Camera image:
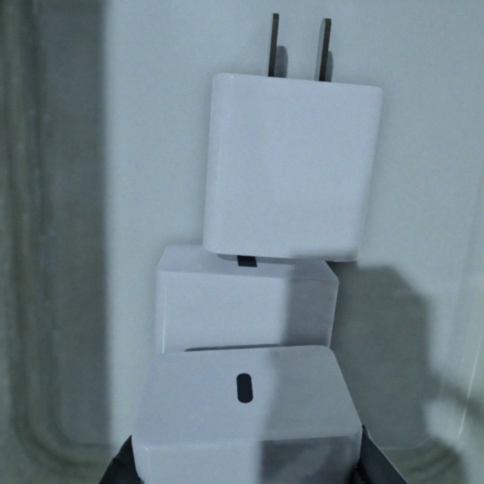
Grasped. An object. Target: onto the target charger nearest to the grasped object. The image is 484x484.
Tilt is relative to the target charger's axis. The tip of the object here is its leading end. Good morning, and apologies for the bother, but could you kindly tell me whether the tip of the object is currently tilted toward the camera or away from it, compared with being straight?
Toward

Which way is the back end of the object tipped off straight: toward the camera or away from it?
The back end is tipped away from the camera.

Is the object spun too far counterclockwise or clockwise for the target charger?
Counterclockwise

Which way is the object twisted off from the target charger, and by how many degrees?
Counterclockwise, 6°

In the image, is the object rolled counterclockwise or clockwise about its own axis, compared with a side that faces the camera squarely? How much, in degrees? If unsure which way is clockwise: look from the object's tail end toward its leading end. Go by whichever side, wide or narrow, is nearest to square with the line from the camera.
2° clockwise

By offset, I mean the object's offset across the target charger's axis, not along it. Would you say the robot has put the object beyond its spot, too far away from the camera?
Yes

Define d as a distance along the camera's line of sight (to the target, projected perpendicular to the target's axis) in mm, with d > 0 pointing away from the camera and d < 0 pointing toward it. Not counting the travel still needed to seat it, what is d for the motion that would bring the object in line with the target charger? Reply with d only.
-3.8
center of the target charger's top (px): x=240, y=376
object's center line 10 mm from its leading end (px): x=245, y=455
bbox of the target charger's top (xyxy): [150, 269, 339, 468]
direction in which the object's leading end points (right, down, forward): [-0.05, -0.38, 0.92]
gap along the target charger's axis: 13.5 mm
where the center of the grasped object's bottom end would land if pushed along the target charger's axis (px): x=241, y=389
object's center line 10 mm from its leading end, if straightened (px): x=245, y=450
